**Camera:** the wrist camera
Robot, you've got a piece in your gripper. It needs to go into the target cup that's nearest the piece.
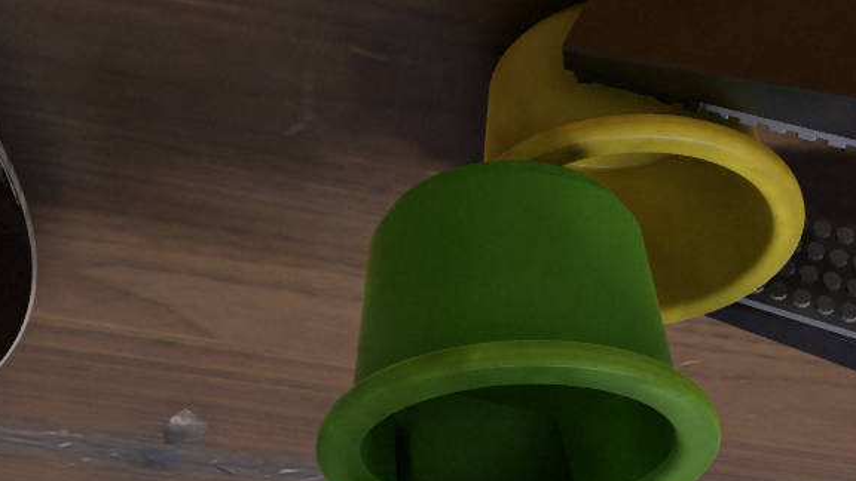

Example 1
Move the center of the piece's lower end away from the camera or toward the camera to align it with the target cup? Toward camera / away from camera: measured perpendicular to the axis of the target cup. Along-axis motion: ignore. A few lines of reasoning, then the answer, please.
Leading end at (504,236), target cup at (627,243)
Gap along the axis ≈ 6.2 mm
Pushed straight in, it lands at (503,202)
Its miss has a component of 49.1 px toward the camera
Scale that way ≈ 3.74 px/mm
Offset = 49.1 / 3.74 = 13.1 mm
Final answer: away

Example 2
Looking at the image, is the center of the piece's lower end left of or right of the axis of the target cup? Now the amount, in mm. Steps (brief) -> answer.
Leading end at (504,236), target cup at (627,243)
Gap along the axis ≈ 6.2 mm
Pushed straight in, it lands at (503,202)
Its miss has a component of 121.0 px left
Scale that way ≈ 6.48 px/mm
Offset = 121.0 / 6.48 = 18.7 mm
Final answer: left, 18.7 mm

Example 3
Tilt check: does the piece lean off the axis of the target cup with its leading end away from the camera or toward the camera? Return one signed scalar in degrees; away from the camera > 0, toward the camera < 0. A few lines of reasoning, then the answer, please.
If it were straight, the piece would be seen about 55° from end-on
It's seen about 55° from end-on
Its back end leans 55 - 55 = 0°
Final answer: 0
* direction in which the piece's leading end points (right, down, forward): [-0.03, -0.75, 0.66]
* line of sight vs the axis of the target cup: 56°
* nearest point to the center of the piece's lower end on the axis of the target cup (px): (631,277)
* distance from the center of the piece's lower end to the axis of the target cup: 22.8 mm
